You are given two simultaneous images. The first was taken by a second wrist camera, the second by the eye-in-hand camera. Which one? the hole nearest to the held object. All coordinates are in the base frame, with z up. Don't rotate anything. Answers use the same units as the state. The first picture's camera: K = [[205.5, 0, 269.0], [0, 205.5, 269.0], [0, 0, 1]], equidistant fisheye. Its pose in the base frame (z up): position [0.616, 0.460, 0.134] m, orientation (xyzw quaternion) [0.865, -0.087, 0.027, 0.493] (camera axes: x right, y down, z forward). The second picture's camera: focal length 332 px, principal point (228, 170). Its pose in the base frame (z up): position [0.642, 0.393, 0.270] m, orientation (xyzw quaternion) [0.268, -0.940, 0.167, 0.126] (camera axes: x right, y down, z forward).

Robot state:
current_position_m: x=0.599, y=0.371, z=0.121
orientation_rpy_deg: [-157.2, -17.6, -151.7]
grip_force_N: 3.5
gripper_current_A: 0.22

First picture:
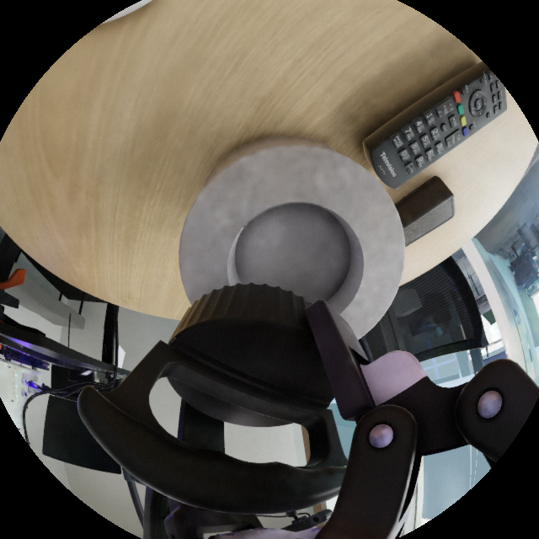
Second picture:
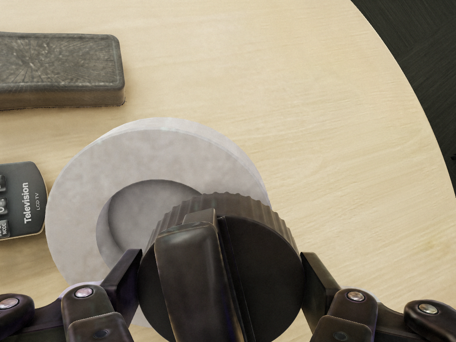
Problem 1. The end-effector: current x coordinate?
0.599
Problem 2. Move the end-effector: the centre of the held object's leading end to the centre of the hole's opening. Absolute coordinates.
x=0.624, y=0.373, z=0.087
